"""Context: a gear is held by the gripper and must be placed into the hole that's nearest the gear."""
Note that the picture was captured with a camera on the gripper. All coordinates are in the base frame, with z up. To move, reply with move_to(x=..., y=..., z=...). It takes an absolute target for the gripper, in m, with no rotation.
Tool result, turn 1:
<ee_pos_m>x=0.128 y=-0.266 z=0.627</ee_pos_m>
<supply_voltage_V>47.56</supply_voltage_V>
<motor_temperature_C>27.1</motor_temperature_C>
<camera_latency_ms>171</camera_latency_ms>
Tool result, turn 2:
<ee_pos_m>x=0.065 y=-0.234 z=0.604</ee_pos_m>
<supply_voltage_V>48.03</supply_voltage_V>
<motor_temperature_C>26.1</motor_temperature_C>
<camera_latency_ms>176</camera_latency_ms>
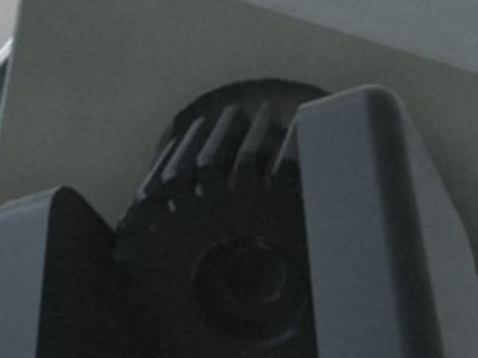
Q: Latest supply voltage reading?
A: 48.03 V

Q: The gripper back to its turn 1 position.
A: move_to(x=0.128, y=-0.266, z=0.627)
